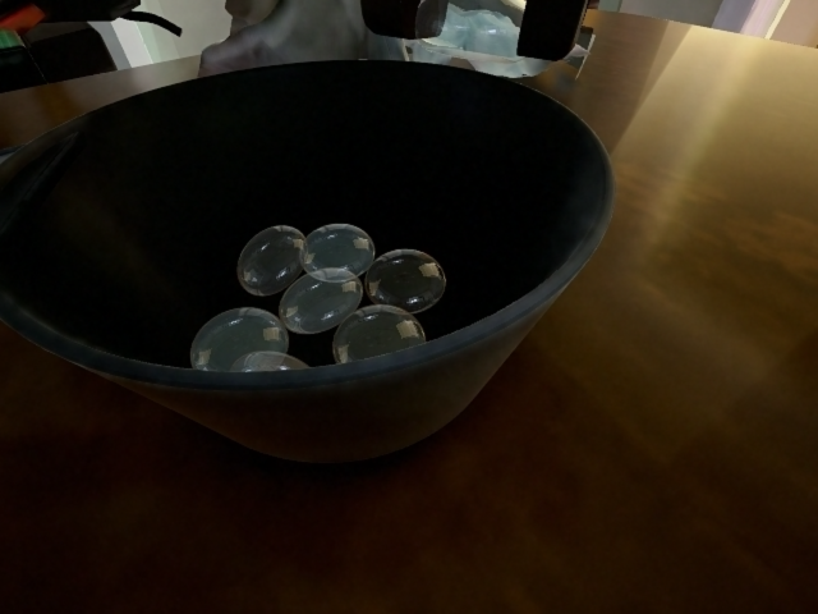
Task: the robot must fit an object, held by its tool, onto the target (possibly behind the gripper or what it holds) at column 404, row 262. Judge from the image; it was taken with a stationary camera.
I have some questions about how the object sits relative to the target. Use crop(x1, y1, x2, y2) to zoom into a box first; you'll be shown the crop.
crop(220, 0, 690, 470)
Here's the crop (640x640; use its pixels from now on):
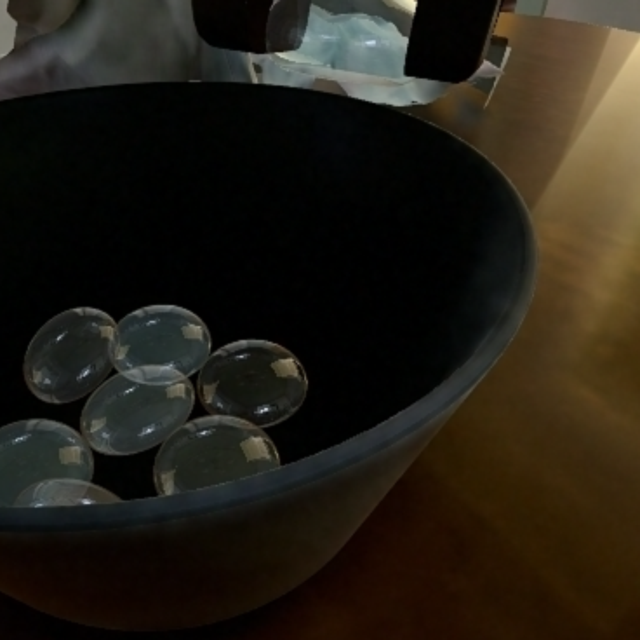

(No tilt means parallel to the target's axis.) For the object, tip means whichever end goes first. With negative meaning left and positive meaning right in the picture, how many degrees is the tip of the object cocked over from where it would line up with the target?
-7°

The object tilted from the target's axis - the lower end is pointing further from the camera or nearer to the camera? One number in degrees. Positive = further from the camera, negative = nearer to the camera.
-10

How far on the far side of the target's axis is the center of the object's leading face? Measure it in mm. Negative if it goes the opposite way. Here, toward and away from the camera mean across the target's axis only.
+1.4

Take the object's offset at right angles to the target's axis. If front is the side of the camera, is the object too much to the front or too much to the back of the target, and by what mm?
Too much to the back, 1.4 mm.
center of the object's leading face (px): [341, 75]
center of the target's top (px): [251, 358]
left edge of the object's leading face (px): [263, 64]
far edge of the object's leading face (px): [335, 67]
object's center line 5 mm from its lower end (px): [350, 21]
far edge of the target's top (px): [253, 336]
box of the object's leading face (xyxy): [263, 62, 420, 89]
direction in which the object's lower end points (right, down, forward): [-0.11, 0.79, 0.60]
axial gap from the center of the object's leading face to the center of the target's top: 41.0 mm
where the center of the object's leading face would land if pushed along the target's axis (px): [317, 354]
